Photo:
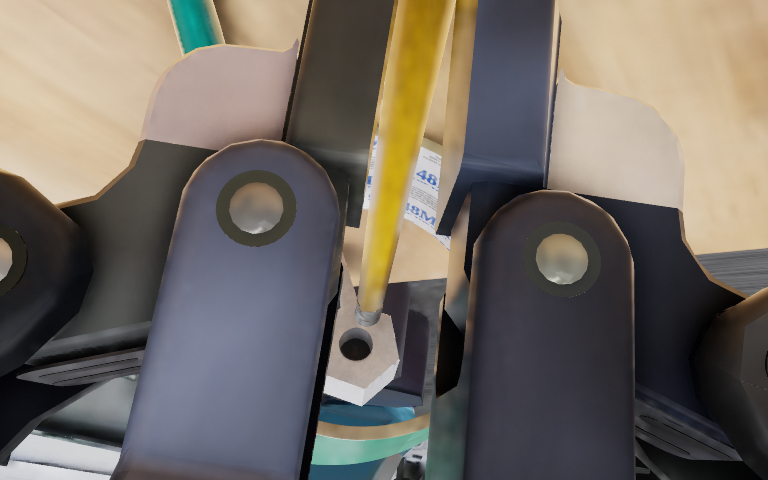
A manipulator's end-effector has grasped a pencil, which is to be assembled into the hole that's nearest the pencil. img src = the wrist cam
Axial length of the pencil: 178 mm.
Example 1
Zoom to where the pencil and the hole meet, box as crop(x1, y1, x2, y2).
crop(300, 290, 440, 430)
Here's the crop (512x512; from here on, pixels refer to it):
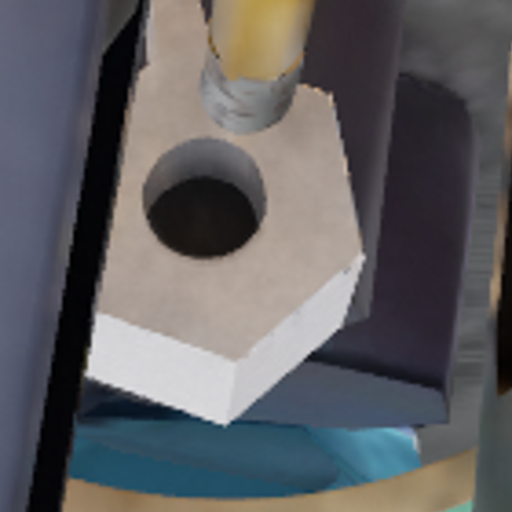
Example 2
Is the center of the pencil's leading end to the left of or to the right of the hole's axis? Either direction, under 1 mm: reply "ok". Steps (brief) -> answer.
Leading end at (246, 88), hole at (205, 198)
Gap along the axis ≈ 45.5 mm
Pushed straight in, it lands at (230, 219)
Its miss has a component of 25.1 px right
Scale that way ≈ 10.16 px/mm
Offset = 25.1 / 10.16 = 2.5 mm
So: right
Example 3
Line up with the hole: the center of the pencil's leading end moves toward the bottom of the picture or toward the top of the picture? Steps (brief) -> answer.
Leading end at (246, 88), hole at (205, 198)
Gap along the axis ≈ 45.5 mm
Pushed straight in, it lands at (230, 219)
Its miss has a component of 21.4 px toward the bottom of the picture
Scale that way ≈ 9.96 px/mm
Offset = 21.4 / 9.96 = 2.1 mm
So: up
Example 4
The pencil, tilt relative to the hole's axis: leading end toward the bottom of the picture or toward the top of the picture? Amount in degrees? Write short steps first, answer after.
Leading end at (246, 88)
20 mm back along its center line: (260, 13)
If it were straight, that would be at (256, 13)
The difference has a component of 0.8 px toward the top of the picture
At about 12.61 px/mm, that's 0.8 / 12.61 = 0.1 mm
Its rear end leans asin(0.1 / 20) = 0° that way
So: 0°
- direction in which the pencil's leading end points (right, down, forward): [-0.07, 0.38, 0.92]
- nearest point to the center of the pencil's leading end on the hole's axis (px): (217, 63)
